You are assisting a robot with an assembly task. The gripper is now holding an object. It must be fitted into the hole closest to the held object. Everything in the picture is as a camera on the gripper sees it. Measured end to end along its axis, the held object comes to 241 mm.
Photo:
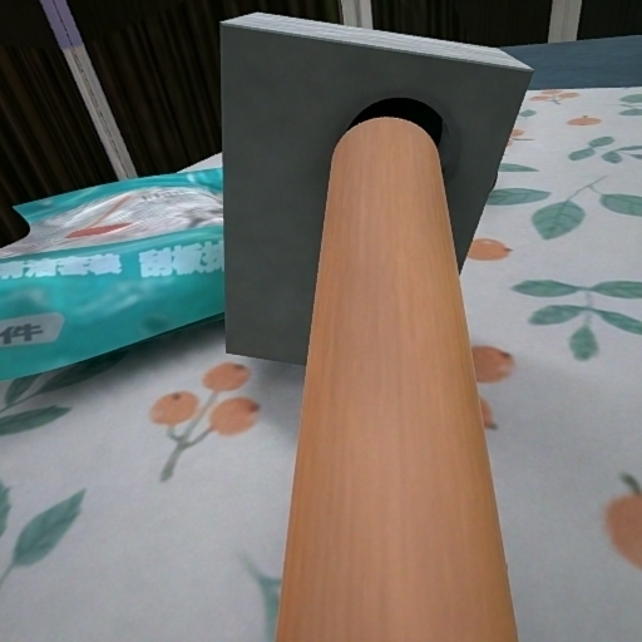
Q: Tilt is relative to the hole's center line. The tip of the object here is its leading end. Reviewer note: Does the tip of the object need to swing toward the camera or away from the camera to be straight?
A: The tip needs to swing 15° away from the camera.

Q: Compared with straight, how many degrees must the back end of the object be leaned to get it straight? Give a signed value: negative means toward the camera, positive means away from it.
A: -15°

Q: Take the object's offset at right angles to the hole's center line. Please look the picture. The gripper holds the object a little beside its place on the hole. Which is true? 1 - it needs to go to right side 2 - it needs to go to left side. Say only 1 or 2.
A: 1

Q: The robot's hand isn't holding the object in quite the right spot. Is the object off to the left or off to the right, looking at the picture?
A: It's off to the left.
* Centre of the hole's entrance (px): [395, 154]
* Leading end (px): [384, 165]
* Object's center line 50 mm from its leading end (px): [387, 322]
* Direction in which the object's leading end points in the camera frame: [0.08, -0.79, 0.61]
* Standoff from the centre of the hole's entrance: 8.2 mm
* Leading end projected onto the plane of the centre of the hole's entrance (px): [384, 154]
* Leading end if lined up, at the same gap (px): [396, 164]
